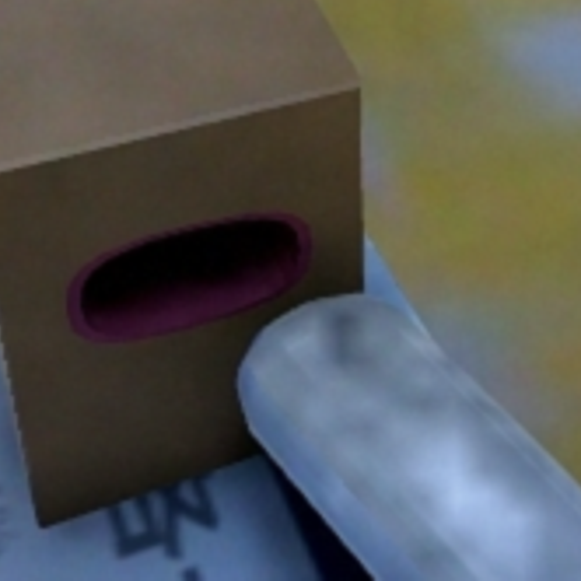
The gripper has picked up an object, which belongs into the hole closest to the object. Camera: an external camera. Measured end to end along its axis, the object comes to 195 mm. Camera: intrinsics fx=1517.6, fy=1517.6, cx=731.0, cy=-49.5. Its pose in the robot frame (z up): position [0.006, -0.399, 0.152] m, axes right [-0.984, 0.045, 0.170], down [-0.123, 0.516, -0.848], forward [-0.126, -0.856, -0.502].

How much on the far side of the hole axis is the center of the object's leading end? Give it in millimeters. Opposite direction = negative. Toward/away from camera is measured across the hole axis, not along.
7
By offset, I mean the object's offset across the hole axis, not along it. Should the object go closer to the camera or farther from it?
Closer
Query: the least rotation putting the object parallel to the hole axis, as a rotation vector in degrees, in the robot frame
[3, 2, -15]
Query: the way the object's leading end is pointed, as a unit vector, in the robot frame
[0.68, -0.73, 0.06]
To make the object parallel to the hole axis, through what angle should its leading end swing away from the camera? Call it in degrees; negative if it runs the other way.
7
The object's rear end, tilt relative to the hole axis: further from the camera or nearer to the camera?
further
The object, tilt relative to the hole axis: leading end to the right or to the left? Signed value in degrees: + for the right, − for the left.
-13
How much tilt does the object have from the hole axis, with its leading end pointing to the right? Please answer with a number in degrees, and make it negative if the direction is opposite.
-13
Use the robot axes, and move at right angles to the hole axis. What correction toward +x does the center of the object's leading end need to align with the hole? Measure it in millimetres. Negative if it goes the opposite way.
6
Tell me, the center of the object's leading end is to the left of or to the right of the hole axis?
right
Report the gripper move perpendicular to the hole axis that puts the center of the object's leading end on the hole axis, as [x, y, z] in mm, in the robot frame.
[5.8, 3.1, 5.1]
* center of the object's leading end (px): (287, 320)
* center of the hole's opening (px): (194, 276)
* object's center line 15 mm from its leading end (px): (399, 449)
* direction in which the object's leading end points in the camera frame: [-0.69, -0.51, 0.51]
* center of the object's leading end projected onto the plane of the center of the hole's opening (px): (280, 303)
